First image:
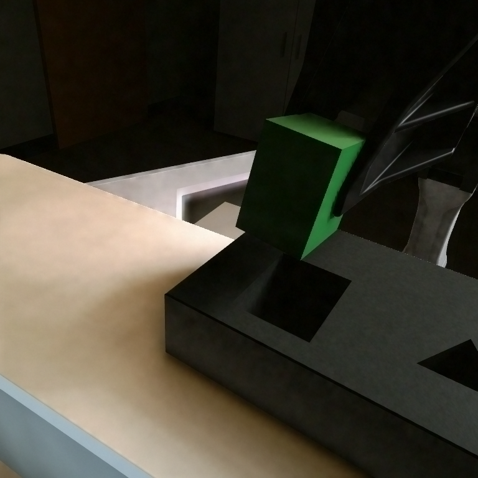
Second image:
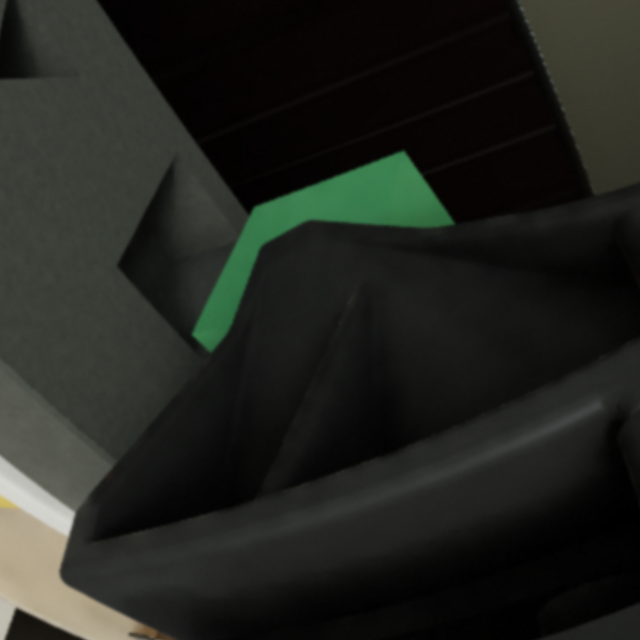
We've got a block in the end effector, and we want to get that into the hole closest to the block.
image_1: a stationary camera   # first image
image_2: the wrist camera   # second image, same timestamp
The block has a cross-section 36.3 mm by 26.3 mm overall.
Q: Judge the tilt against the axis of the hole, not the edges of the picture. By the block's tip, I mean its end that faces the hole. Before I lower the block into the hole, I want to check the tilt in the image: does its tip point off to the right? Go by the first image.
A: No
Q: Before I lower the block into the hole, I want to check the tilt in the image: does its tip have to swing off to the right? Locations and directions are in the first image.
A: Yes
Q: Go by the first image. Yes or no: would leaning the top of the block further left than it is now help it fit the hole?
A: yes
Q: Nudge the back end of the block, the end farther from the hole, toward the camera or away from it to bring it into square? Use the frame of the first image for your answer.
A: Toward the camera
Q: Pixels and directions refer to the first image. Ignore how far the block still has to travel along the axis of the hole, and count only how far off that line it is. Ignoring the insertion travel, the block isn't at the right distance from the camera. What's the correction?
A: Bring it closer to the camera.
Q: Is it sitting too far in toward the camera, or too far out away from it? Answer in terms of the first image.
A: Too far out away from it
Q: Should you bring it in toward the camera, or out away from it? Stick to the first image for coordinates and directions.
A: In toward the camera
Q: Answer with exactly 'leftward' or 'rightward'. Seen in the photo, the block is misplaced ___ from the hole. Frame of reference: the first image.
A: leftward
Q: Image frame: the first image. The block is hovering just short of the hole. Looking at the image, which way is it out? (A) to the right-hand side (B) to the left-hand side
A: B
